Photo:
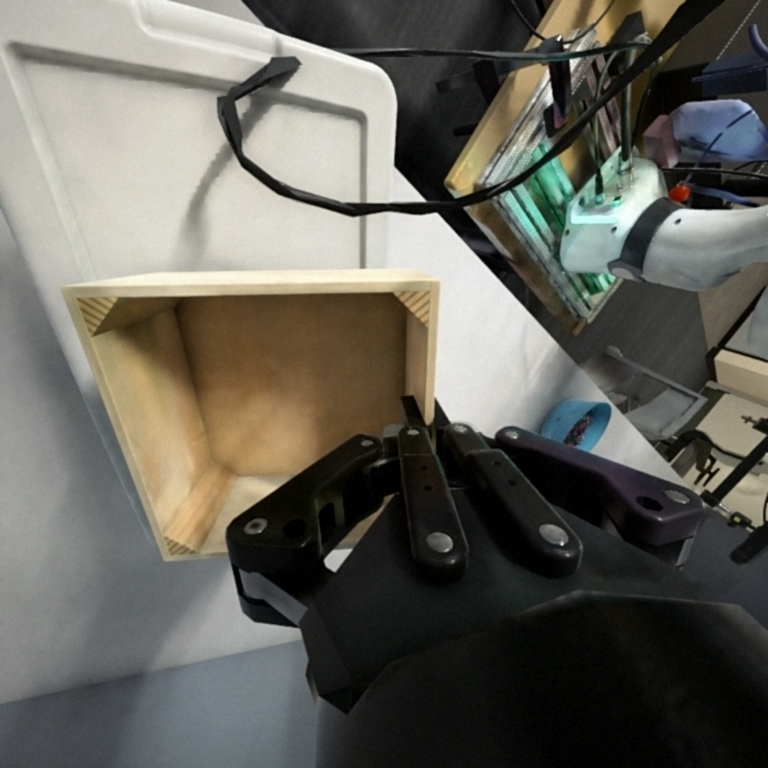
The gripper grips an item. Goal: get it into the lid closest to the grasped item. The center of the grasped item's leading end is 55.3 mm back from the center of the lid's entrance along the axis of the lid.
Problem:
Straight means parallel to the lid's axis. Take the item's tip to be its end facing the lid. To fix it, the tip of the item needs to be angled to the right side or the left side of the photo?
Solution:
It needs to be angled to the left side.
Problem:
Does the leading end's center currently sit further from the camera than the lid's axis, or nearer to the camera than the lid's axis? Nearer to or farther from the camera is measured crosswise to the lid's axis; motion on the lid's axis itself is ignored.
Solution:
further
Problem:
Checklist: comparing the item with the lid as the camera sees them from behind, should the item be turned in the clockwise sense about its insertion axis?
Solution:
Yes
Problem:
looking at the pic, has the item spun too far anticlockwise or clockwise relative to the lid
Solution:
anticlockwise
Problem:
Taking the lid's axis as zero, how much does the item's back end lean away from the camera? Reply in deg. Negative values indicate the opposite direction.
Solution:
-16
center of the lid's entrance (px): (260, 351)
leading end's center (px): (303, 386)
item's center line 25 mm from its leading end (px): (295, 405)
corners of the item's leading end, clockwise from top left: (158, 272), (414, 268), (409, 470), (213, 480)
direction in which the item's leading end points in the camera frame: [-0.07, -0.39, 0.92]
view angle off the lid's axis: 25°
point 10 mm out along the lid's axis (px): (263, 356)
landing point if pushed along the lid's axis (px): (280, 351)
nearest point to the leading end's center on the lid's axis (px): (280, 387)
